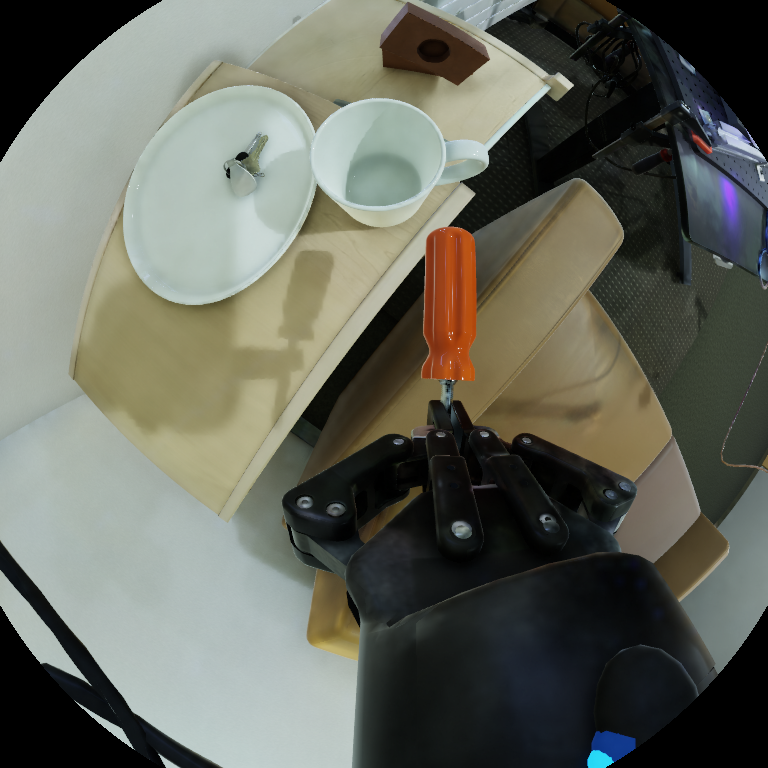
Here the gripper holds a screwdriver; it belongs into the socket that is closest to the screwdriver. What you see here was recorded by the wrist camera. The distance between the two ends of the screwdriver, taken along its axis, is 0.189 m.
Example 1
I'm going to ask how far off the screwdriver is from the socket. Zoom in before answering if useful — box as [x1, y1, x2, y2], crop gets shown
[180, 0, 640, 460]
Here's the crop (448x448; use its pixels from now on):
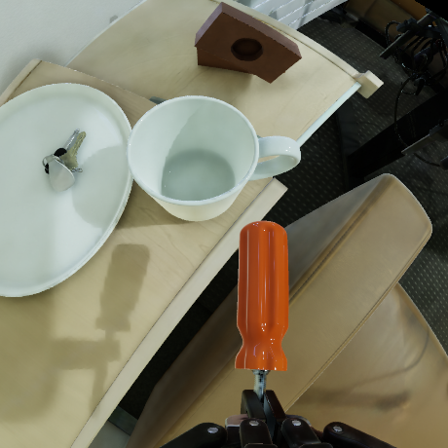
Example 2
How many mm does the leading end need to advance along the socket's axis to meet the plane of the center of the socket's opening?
Can't tell exactly from this far: about 212 to 250 mm. A closer look would help.
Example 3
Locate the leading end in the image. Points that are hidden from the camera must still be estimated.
(263, 228)
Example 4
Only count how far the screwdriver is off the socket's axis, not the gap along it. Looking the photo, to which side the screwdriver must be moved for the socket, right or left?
Left
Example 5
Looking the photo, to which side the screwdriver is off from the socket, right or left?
Right
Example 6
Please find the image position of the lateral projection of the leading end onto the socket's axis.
(259, 235)
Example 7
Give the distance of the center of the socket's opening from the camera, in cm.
37.0 cm
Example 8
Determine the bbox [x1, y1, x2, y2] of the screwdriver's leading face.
[242, 218, 284, 237]
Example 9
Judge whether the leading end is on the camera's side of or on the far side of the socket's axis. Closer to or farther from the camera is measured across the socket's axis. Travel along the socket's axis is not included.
camera's side
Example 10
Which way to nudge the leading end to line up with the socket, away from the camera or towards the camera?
away
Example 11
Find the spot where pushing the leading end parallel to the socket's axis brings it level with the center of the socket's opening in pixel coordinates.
(248, 43)
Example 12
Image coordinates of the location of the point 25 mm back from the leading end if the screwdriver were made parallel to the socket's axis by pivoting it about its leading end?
(263, 266)
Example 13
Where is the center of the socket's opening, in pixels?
(247, 49)
